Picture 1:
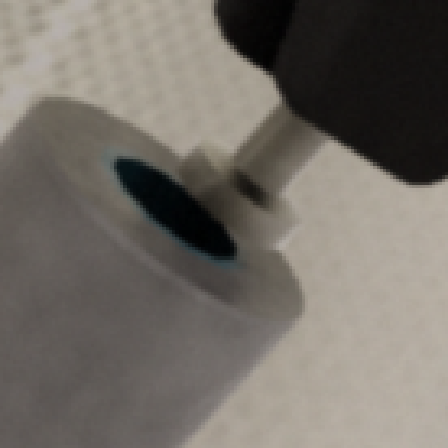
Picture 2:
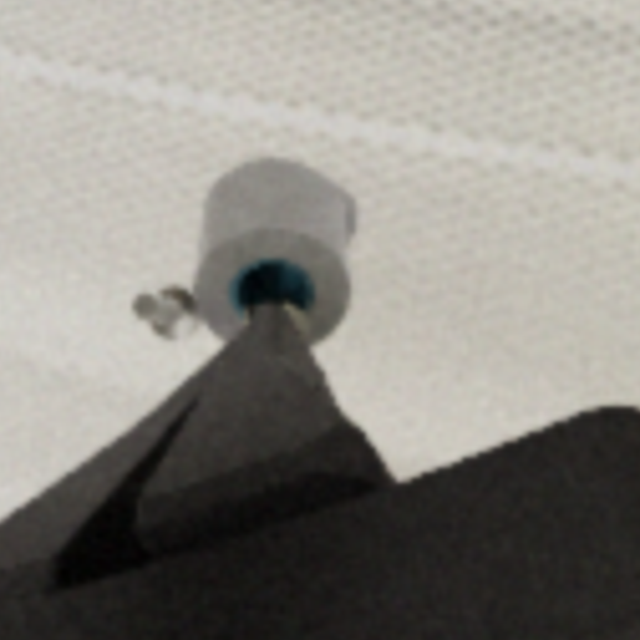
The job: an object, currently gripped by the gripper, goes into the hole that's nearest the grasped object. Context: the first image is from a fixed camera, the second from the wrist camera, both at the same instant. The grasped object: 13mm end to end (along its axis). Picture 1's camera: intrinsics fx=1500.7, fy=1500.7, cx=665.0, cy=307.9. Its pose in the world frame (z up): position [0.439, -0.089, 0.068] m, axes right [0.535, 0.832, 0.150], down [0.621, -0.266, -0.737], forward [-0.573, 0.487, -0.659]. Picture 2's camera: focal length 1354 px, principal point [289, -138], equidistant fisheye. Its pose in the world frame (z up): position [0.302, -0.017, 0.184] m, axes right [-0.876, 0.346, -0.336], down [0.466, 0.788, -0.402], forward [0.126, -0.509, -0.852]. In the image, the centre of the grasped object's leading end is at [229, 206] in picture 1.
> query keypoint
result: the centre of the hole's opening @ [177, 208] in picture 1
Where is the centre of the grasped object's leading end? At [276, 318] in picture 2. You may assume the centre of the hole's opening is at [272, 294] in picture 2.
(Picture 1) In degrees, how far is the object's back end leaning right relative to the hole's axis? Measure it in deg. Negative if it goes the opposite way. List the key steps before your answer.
Leading end at [229, 206]
10 mm back along its center line: [321, 101]
If it were straight, that would be at [322, 102]
The difference has a component of 1.7 px left
At about 14.89 px/mm, that's 1.7 / 14.89 = 0.1 mm
Its back end leans asin(0.1 / 10) = 1° that way, so its leading end points right
Answer: -1
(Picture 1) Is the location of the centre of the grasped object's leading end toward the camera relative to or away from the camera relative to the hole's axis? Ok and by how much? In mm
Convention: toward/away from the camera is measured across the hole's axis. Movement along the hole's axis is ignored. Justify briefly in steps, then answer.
Picture 1: leading end at [229, 206], hole at [177, 208]
Picture 2: leading end at [276, 318], hole at [272, 294]
Let g be the gap along the axis, d the offset away from picture 1's camera, and s the offset to the right in picture 1
s ≈ 2.5 mm
In picture 1 it looks 2.4 mm out along the axis: 0.96 g + 0.29 d = 2.4
In picture 2 it looks 0.7 mm across the axis (right is positive): 0.99 d - 0.16 s = 0.7
Solving: g = 2.2 mm, d = 1.1 mm
Answer: away, 1.1 mm
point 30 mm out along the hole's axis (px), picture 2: [269, 423]
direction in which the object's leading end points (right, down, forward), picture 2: [0.00, -0.25, 0.97]
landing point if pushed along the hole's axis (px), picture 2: [276, 309]
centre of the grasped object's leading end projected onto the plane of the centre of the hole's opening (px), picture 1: [209, 229]
